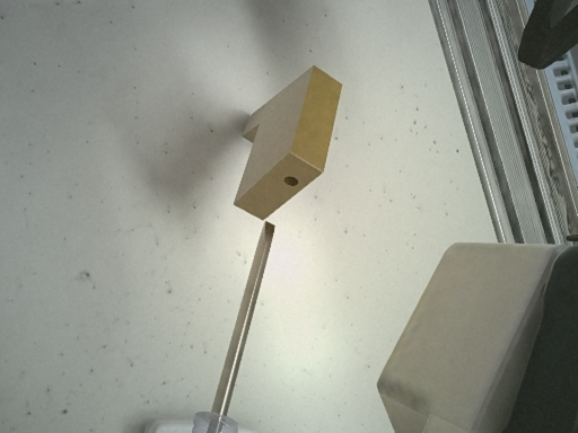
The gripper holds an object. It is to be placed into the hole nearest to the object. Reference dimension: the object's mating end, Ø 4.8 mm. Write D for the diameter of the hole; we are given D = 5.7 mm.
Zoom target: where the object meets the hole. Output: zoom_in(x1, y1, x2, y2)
zoom_in(180, 130, 370, 320)
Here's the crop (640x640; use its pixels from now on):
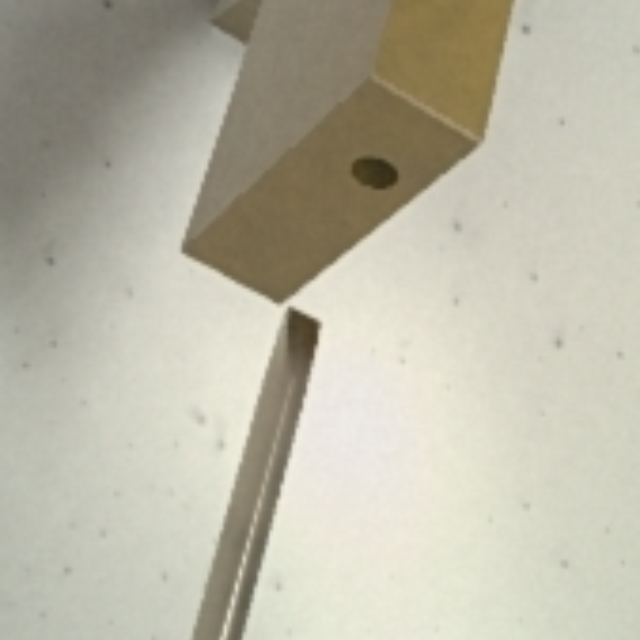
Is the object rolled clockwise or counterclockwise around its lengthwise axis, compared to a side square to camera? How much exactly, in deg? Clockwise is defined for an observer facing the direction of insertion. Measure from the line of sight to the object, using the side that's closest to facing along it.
Unclear from this view: probably between 31 deg clockwise and 3 deg counterclockwise. I'd look again from closer, or from another side.
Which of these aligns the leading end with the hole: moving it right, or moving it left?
right
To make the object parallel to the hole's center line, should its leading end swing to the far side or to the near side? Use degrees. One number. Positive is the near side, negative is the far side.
0
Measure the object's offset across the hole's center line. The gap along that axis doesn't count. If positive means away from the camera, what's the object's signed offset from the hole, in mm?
+2.1 mm
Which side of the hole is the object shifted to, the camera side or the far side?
The far side, 2.1 mm.
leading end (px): (303, 314)
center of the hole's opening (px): (374, 173)
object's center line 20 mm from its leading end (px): (261, 470)
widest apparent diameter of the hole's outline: 49 px
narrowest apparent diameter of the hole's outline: 31 px
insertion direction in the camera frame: [0.20, -0.79, 0.58]
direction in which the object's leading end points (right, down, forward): [0.20, -0.80, 0.57]
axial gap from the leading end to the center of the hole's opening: 20.0 mm
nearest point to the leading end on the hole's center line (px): (338, 312)
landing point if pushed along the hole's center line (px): (341, 176)
